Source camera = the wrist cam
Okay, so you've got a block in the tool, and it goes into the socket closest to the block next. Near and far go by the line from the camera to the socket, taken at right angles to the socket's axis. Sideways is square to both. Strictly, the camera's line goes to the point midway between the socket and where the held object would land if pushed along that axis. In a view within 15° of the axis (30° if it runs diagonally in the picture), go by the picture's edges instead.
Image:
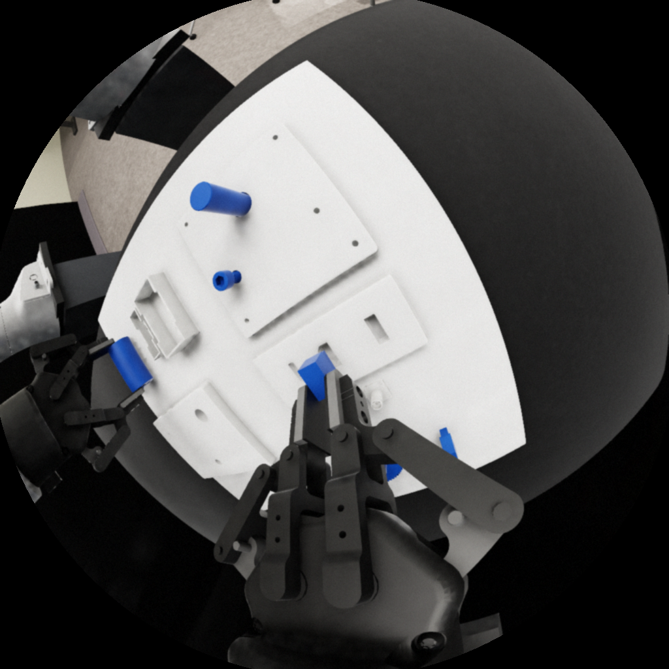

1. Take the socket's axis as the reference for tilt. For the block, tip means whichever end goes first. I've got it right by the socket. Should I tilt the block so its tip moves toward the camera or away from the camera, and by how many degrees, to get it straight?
Tip toward the camera, 5°

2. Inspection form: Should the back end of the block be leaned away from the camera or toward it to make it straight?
The back end should be leaned 5° away from the camera.
